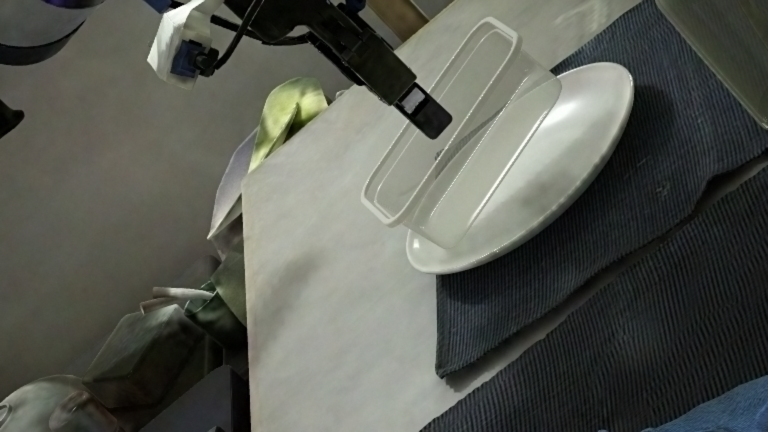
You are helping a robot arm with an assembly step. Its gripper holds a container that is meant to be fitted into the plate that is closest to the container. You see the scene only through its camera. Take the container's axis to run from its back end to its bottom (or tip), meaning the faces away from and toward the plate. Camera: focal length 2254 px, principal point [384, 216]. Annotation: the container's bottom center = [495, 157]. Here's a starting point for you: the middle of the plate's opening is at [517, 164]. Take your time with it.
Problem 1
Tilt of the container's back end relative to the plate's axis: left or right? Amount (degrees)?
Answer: Left, 12 deg
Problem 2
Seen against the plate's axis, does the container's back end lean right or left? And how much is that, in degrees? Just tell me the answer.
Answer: Left, 12 deg
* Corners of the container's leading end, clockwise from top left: [532, 66], [570, 85], [455, 253], [423, 226]
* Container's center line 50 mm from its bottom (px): [437, 117]
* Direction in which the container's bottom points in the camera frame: [0.79, 0.52, 0.33]
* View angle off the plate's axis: 68 deg
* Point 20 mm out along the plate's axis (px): [499, 144]
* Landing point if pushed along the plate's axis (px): [508, 172]
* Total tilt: 12 deg
